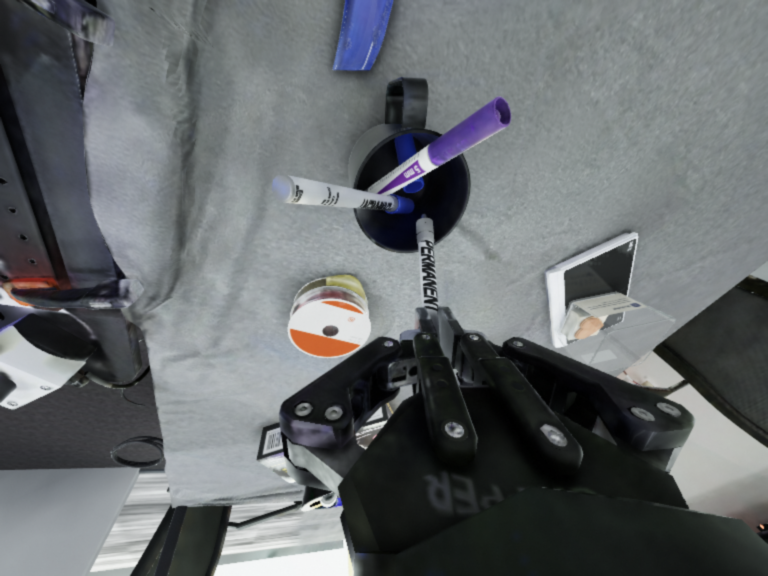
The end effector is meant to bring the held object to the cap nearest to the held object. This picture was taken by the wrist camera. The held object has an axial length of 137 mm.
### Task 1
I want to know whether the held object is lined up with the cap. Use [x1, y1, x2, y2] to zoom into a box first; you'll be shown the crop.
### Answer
[370, 160, 490, 280]
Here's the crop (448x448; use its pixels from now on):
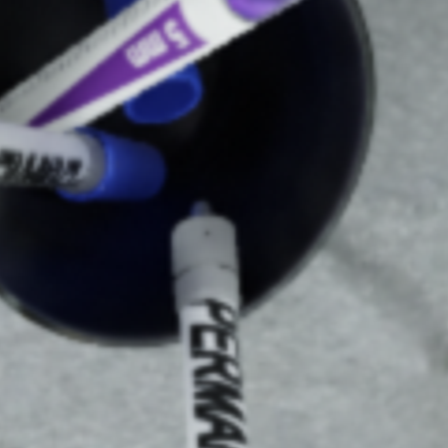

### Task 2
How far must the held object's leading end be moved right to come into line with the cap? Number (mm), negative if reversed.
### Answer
-3

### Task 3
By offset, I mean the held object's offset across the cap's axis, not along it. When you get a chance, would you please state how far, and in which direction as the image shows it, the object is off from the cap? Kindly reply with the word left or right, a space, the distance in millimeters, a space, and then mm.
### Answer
right 3 mm

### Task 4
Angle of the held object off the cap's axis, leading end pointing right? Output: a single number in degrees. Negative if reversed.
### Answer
+7

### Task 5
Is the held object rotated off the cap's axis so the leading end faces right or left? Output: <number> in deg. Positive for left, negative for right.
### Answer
-7

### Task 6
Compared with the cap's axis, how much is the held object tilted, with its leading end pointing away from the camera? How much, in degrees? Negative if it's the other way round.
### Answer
+10

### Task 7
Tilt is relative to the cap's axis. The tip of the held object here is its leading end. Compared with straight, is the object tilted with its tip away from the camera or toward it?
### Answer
It's tilted with its tip away from the camera.

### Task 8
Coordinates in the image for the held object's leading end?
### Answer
x=200, y=202

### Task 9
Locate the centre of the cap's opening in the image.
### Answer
x=163, y=100

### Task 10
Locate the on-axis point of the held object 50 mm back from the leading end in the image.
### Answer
x=215, y=419

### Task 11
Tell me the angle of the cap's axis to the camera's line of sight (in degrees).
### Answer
58 deg

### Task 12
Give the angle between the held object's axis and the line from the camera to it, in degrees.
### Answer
54 deg

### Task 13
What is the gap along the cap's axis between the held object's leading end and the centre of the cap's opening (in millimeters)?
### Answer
23 mm

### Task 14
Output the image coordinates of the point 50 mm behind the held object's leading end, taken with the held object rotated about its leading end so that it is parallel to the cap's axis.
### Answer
x=250, y=429

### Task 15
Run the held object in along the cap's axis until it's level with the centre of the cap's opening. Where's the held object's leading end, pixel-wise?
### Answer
x=179, y=105
